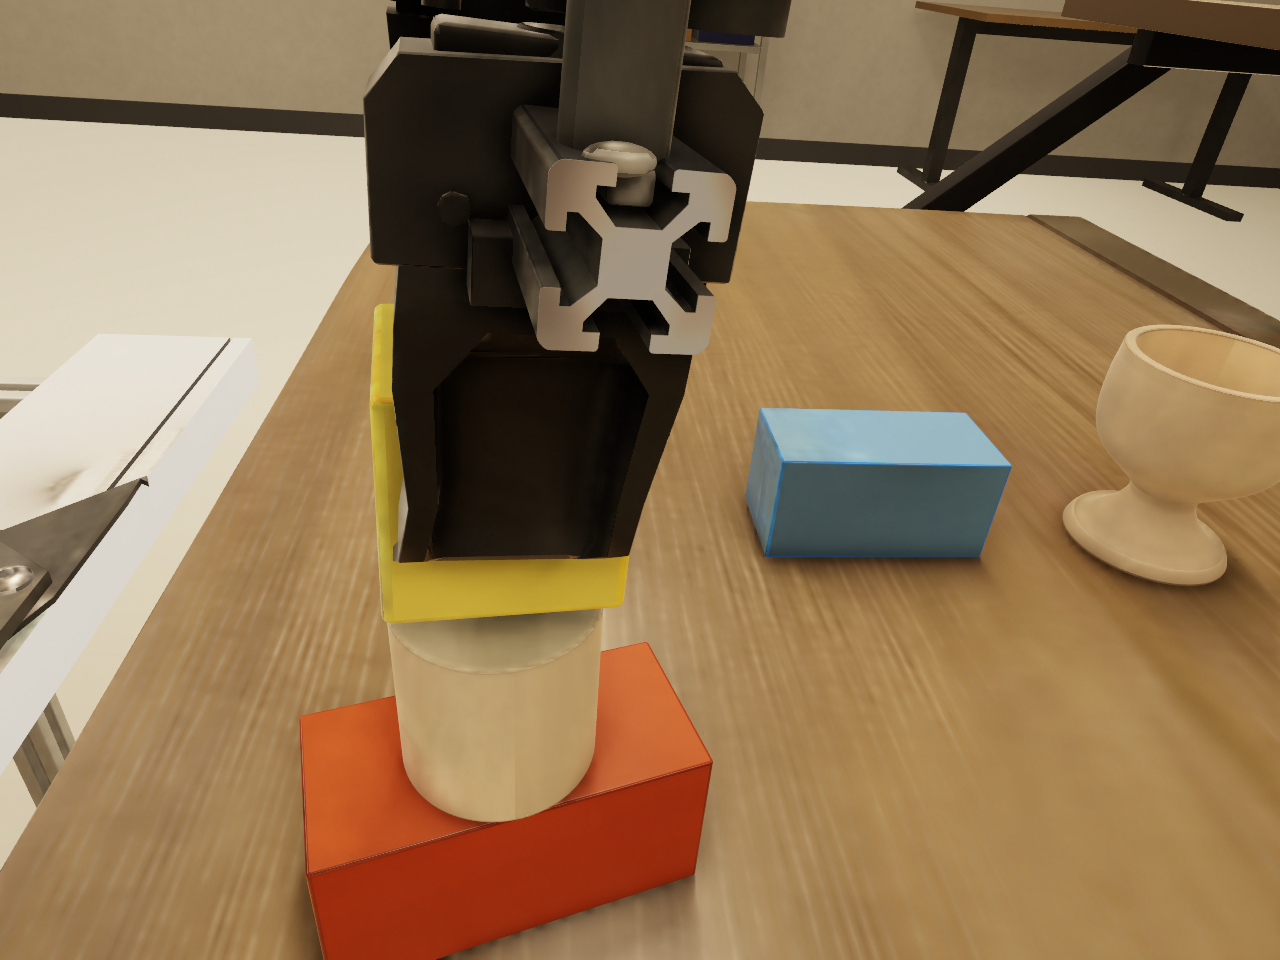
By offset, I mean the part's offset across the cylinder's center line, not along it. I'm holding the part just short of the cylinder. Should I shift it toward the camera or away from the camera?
I should shift it toward the camera.
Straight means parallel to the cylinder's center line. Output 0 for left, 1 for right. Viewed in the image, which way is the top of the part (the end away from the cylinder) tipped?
1
